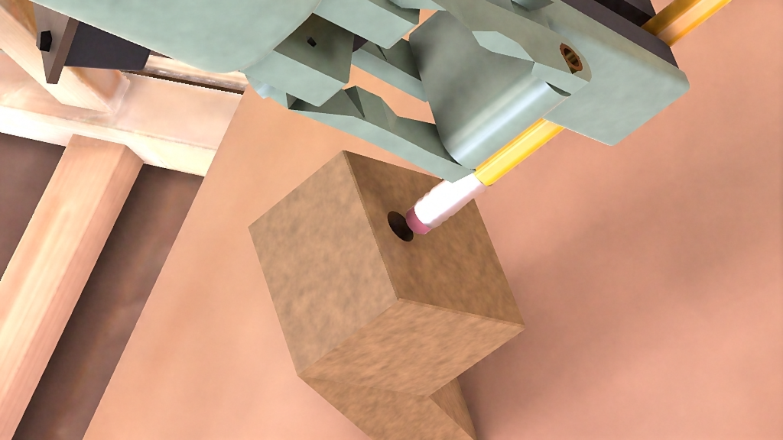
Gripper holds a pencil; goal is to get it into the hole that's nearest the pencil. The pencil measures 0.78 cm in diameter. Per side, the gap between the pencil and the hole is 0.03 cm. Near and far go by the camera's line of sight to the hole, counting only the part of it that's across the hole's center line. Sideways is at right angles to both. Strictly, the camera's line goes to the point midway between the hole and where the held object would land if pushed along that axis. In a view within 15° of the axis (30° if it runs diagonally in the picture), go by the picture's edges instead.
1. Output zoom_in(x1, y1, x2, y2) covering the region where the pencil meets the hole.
zoom_in(370, 130, 530, 290)
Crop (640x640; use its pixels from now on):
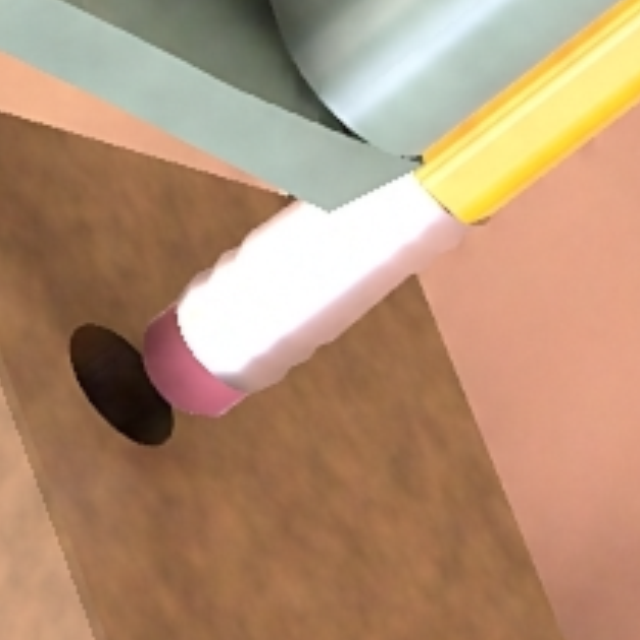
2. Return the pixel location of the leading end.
(173, 378)
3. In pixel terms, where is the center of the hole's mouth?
(121, 384)
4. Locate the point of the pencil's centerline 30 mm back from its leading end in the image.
(547, 89)
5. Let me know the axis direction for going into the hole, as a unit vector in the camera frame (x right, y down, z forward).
[-0.69, 0.53, 0.49]
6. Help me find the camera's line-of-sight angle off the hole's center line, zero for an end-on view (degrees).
61 degrees
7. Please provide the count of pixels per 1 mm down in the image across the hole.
17.3
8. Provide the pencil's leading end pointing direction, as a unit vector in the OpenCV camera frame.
[-0.69, 0.54, 0.48]
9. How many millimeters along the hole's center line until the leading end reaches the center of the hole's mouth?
2.5 mm
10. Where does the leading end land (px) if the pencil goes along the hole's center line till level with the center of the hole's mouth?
(142, 401)
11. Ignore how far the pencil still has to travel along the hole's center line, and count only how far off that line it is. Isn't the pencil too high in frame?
No
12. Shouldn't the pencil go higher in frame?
Yes
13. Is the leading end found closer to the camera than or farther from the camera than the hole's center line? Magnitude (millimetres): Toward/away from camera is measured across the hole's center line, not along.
farther, 0.8 mm
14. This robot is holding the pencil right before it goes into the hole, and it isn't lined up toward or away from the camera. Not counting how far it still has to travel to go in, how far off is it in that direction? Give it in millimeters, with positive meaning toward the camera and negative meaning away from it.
-0.8 mm
